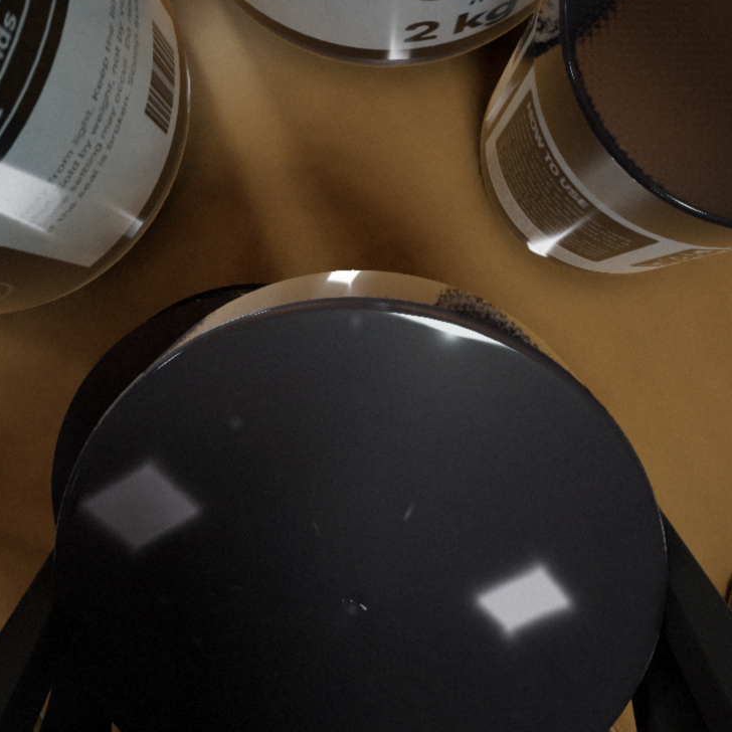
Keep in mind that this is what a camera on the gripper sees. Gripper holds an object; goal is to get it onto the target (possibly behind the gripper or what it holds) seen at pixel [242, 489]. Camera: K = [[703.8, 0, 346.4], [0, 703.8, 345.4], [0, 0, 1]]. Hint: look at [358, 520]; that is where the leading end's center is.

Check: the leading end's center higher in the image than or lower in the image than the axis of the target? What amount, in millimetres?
Lower, 1 mm

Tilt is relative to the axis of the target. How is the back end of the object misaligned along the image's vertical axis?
Tilted down

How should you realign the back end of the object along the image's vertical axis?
Tilt it up
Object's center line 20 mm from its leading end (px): [356, 585]
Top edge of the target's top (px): [242, 293]
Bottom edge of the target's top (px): [243, 683]
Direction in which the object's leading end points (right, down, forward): [0.03, -0.26, 0.96]
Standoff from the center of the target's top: 22 mm
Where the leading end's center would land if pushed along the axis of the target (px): [360, 493]
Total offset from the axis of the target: 25 mm
